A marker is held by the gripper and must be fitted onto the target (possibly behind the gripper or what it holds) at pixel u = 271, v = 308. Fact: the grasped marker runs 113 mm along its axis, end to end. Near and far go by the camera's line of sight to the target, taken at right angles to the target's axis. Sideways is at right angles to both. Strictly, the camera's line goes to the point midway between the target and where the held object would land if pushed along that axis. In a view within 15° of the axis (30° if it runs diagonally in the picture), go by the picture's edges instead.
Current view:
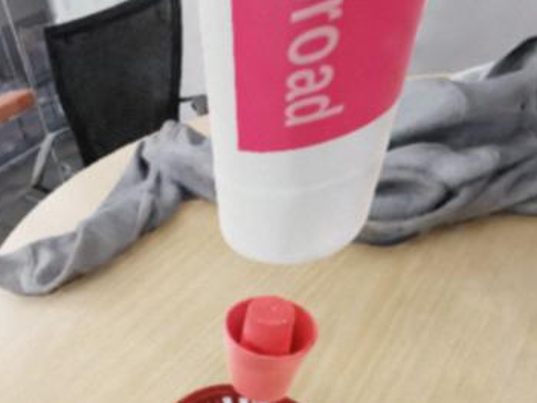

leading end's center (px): (286, 221)
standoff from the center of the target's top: 27.3 mm
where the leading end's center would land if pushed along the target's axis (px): (266, 332)

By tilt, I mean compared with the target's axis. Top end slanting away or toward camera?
toward

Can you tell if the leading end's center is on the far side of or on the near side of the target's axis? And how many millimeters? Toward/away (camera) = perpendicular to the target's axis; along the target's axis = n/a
near side, 7.0 mm

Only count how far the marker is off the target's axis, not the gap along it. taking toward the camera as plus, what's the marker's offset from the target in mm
+7.0 mm

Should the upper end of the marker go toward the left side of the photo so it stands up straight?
No
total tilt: 8°
